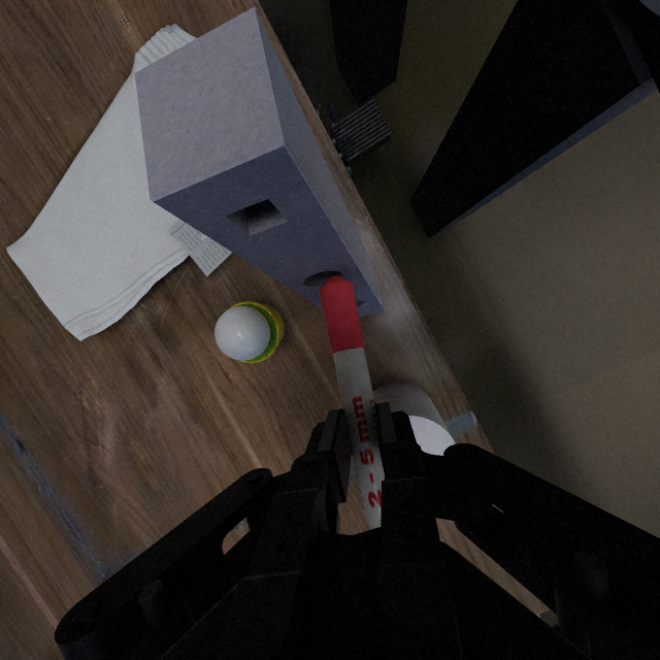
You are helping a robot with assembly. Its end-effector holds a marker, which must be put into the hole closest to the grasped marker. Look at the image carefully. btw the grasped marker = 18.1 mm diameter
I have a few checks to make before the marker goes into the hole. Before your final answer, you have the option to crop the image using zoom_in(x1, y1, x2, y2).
zoom_in(240, 260, 410, 430)
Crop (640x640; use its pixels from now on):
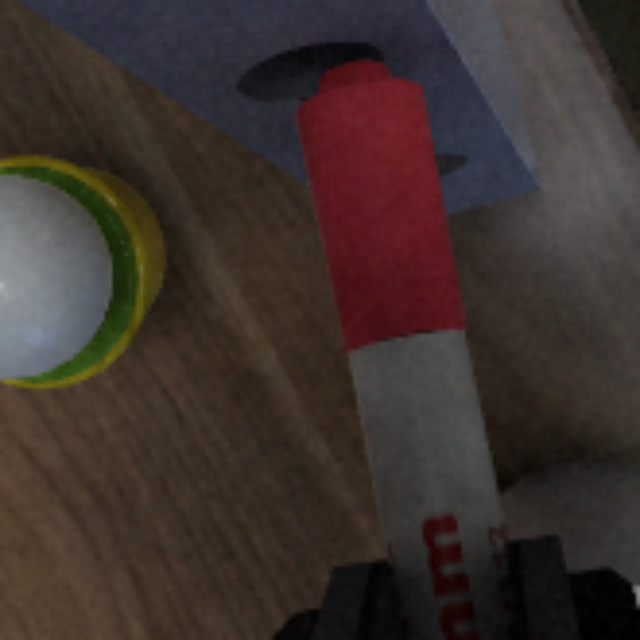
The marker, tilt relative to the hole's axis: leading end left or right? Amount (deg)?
right, 2°
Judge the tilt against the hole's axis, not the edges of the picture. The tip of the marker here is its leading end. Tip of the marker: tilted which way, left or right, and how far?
2° to the right
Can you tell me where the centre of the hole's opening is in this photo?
(310, 73)
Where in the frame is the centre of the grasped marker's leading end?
(352, 72)
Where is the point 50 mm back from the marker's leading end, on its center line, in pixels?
(423, 429)
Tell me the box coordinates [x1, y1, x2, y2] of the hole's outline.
[236, 41, 382, 101]
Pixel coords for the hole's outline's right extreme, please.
(382, 56)
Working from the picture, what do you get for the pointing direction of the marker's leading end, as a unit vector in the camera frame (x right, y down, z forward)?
[-0.18, -0.96, 0.20]
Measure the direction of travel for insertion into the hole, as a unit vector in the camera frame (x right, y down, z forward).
[-0.21, -0.96, 0.19]
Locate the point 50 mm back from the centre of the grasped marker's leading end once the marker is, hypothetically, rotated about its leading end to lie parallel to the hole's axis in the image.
(434, 427)
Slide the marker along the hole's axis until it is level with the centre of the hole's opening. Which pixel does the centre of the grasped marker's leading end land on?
(350, 62)
